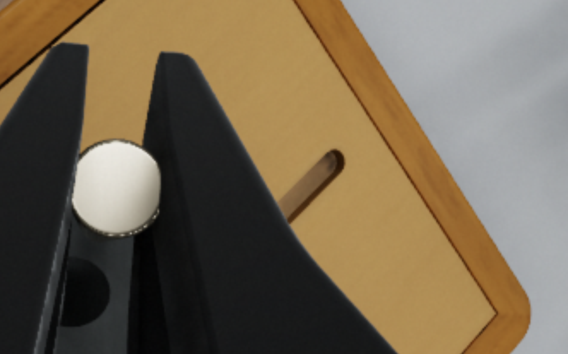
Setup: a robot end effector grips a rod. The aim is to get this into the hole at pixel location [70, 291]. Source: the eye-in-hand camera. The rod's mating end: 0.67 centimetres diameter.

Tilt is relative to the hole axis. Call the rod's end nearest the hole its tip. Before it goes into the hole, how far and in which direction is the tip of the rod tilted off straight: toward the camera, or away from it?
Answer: 29° away from the camera

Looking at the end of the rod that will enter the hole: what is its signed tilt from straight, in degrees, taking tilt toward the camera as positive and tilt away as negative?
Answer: -29°

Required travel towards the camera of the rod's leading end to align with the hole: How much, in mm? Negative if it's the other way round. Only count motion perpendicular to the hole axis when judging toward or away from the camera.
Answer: 7.5

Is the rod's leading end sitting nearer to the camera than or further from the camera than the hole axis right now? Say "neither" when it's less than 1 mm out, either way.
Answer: Further

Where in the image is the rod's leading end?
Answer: (100, 220)

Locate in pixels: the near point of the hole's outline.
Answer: (67, 327)

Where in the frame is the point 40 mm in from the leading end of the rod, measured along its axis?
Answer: (116, 188)

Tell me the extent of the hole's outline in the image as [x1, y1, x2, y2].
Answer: [30, 256, 110, 326]

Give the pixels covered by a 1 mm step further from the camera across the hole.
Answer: 7.7

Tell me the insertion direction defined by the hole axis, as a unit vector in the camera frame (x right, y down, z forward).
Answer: [0.00, 0.55, 0.83]

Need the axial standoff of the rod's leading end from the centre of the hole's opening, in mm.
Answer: 3.6 mm

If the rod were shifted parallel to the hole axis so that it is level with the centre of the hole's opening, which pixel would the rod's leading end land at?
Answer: (99, 236)
